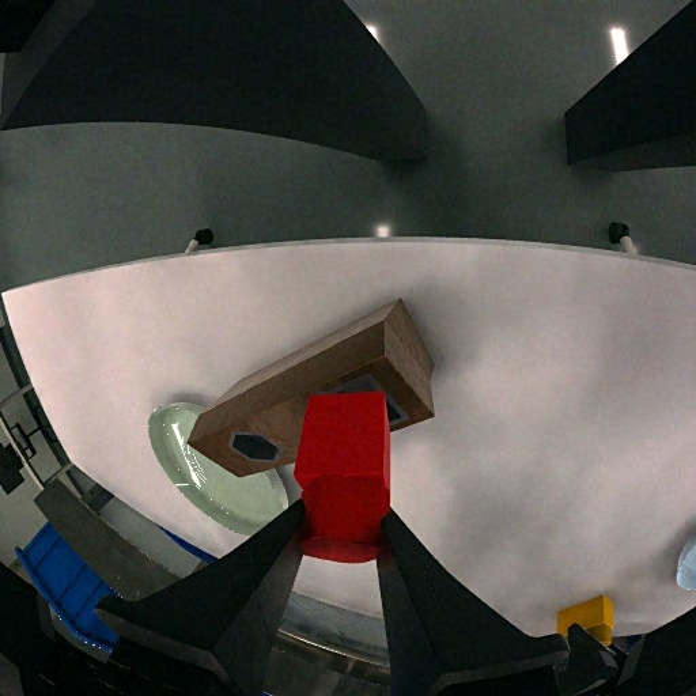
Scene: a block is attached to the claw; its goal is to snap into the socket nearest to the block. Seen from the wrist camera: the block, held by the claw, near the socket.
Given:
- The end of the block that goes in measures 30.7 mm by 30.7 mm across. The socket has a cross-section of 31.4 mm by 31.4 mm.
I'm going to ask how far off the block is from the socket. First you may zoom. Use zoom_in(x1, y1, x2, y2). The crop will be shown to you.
zoom_in(120, 250, 510, 640)
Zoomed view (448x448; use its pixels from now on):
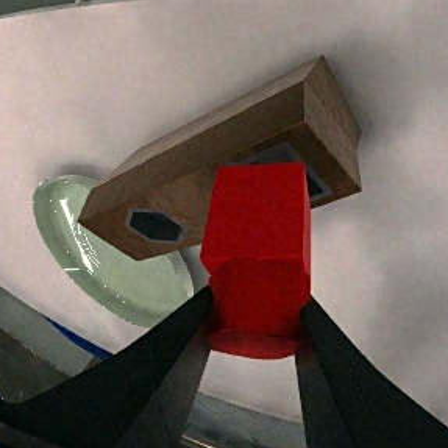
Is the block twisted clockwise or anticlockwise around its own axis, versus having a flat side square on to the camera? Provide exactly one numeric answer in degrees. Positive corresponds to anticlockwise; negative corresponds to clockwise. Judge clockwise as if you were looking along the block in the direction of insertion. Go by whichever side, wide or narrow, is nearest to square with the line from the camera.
+12.7
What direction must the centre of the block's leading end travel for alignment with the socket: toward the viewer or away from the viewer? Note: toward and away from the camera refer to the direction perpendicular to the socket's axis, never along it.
Away
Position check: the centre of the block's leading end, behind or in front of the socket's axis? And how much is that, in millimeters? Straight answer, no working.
13 mm in front
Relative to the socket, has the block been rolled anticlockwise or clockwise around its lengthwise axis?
Clockwise
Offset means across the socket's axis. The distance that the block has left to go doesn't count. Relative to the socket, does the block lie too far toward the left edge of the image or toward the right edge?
It lies too far toward the left edge.
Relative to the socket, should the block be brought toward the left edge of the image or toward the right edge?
It should be brought toward the right edge.
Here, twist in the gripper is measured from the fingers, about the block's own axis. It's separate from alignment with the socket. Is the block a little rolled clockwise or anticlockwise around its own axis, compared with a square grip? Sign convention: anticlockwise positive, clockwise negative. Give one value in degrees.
+11.9
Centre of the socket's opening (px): (273, 184)
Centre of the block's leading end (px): (266, 191)
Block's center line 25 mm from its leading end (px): (261, 249)
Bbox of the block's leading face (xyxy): [216, 160, 311, 216]
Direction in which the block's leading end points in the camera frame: [0.07, -0.65, 0.76]
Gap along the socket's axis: 14 mm
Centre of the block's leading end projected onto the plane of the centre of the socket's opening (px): (268, 163)
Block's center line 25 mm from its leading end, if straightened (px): (261, 250)
